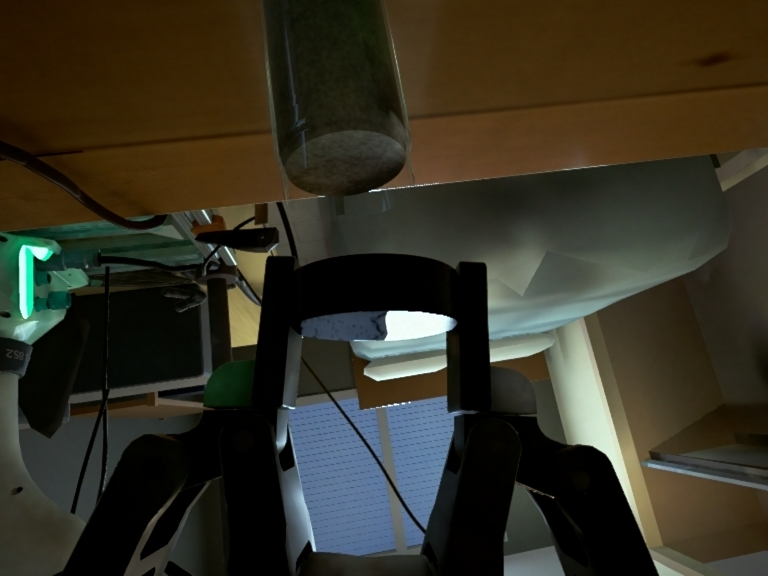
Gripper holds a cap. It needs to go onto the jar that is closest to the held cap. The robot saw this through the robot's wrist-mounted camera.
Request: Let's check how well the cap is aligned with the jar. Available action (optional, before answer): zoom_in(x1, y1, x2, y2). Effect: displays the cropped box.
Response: zoom_in(140, 50, 470, 380)
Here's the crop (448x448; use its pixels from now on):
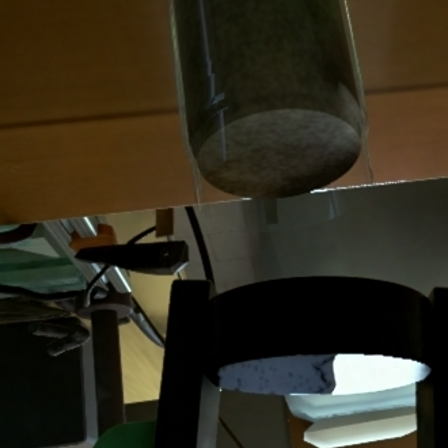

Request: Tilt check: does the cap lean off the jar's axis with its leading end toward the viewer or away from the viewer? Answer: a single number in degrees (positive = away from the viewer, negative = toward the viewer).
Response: 0

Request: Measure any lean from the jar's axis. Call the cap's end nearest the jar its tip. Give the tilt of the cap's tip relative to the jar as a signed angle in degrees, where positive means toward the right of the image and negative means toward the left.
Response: +7°

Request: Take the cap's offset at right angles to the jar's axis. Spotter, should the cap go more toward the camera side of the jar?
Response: No

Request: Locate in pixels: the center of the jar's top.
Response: [280, 159]

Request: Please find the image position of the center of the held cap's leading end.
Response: [317, 313]

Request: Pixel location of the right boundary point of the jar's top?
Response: [361, 147]

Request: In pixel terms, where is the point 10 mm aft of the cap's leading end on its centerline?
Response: [318, 362]

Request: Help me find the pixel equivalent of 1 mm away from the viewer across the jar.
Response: 2.4

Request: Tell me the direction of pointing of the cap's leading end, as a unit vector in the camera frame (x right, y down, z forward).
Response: [-0.03, -0.96, 0.26]

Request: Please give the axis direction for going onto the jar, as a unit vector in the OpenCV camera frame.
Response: [-0.15, -0.95, 0.27]

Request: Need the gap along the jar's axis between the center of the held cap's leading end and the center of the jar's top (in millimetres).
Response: 38.7 mm

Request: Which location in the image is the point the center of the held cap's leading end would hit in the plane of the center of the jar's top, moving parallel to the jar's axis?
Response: [290, 141]

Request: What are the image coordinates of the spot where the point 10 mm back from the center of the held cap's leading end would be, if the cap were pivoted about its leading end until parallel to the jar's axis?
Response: [324, 362]
